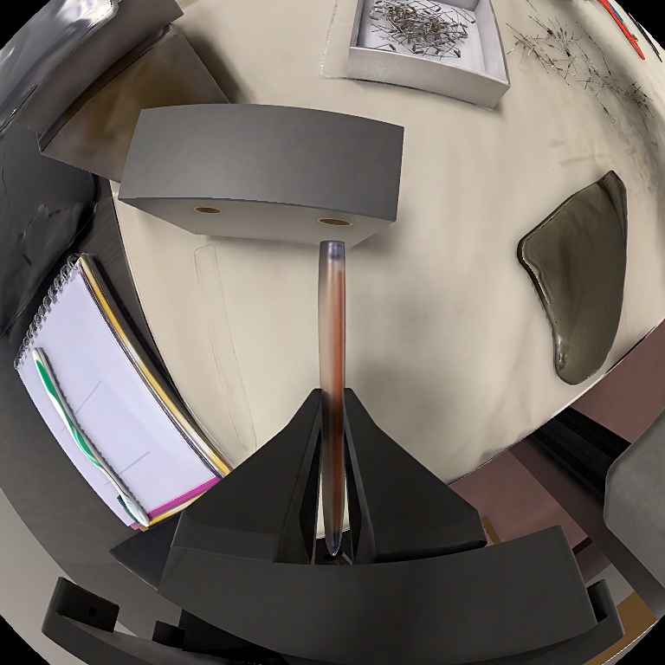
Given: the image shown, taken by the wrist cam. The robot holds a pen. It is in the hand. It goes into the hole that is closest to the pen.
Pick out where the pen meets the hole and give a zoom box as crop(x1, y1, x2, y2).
crop(220, 210, 400, 390)
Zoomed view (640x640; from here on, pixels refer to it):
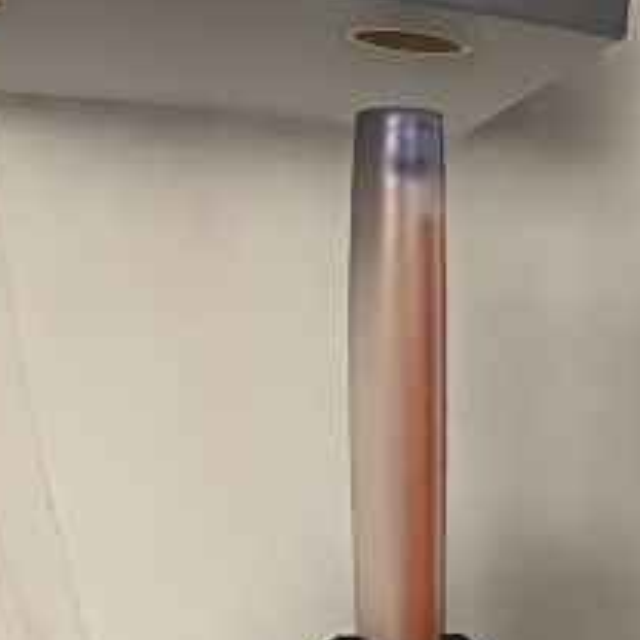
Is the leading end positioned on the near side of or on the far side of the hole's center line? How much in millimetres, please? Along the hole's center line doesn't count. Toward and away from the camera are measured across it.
1.5 mm to the far side
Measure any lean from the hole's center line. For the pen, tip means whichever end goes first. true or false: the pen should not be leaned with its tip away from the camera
true
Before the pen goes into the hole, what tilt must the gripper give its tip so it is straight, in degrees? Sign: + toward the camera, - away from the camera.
+4°
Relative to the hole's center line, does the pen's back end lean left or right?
right
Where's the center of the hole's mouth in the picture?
(408, 42)
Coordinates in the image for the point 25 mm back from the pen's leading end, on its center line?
(399, 351)
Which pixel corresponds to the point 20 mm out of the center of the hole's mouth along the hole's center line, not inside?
(385, 230)
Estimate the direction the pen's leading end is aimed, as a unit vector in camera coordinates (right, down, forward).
[0.00, -1.00, -0.09]
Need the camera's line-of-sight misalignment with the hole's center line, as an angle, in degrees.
78
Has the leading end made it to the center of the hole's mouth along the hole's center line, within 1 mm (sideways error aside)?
no
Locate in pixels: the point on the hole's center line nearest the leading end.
(399, 112)
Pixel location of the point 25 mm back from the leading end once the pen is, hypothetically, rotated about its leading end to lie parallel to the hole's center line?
(370, 349)
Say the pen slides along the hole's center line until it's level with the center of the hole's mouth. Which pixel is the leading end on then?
(407, 45)
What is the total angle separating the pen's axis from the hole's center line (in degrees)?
8
